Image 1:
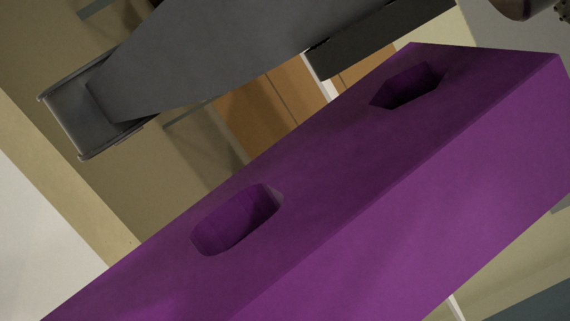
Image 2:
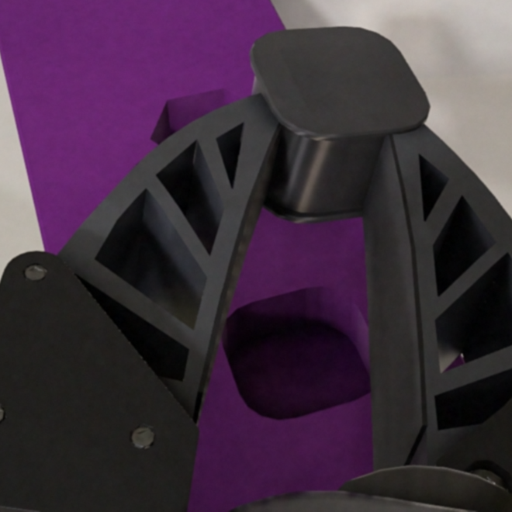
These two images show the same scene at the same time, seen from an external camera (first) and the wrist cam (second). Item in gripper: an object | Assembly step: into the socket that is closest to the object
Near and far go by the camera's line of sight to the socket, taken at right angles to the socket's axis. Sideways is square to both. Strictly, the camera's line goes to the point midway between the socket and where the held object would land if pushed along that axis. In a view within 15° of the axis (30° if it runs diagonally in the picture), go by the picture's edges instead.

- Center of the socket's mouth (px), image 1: (235, 218)
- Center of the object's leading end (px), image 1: (125, 136)
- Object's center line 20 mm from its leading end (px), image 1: (82, 72)
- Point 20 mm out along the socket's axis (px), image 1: (197, 162)
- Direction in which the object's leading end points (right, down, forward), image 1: [0.52, 0.83, 0.21]
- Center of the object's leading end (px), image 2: (316, 168)
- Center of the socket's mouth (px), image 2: (301, 349)
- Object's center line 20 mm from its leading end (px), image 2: (339, 81)
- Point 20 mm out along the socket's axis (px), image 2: (302, 281)
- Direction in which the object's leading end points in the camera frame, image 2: [-0.20, 0.73, 0.65]
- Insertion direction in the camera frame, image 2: [-0.03, 0.73, 0.68]
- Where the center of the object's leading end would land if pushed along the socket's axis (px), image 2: (313, 297)
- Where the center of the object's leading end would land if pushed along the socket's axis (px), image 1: (197, 235)
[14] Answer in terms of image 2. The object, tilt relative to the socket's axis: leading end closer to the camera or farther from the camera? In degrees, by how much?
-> Closer, 1 deg
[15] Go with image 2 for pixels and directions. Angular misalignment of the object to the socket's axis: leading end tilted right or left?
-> Left
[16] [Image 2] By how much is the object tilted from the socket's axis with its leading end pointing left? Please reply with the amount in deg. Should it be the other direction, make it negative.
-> 10
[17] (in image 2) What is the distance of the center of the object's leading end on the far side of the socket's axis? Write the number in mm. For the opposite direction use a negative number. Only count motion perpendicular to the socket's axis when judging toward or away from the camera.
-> 12.5
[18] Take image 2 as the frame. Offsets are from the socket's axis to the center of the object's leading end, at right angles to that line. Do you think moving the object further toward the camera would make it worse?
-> No
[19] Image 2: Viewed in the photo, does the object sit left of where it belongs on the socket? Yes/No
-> No
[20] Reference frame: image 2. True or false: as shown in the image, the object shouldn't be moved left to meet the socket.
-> False
